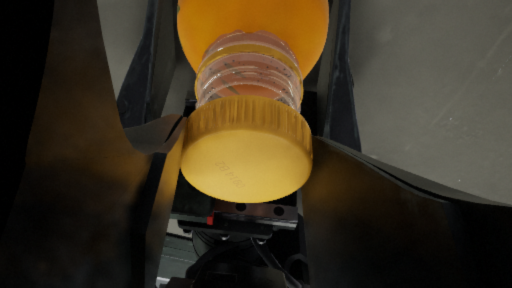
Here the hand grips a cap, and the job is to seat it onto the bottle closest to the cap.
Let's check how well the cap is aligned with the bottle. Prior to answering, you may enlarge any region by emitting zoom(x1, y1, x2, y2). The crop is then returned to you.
zoom(120, 10, 300, 190)
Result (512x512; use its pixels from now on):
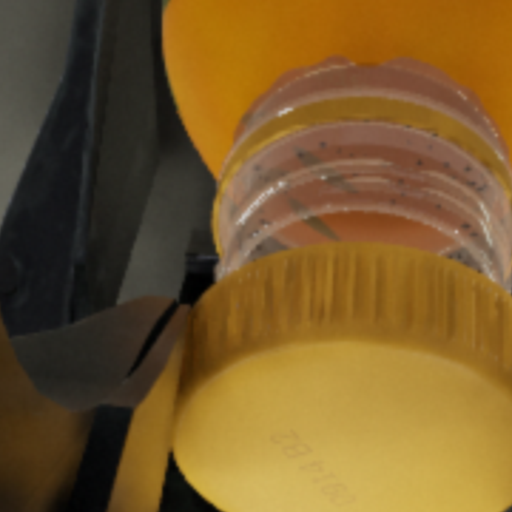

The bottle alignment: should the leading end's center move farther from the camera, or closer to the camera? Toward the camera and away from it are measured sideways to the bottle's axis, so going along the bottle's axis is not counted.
farther

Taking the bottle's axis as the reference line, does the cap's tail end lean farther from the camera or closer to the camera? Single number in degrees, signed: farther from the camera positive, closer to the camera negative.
+1

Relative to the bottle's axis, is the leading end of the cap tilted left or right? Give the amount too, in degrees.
0 degrees
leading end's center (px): (361, 369)
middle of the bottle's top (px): (362, 307)
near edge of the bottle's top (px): (368, 201)
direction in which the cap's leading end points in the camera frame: [0.02, -0.79, 0.62]

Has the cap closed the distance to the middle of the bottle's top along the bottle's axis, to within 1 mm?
no
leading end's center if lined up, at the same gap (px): (357, 398)
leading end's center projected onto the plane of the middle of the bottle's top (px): (366, 277)
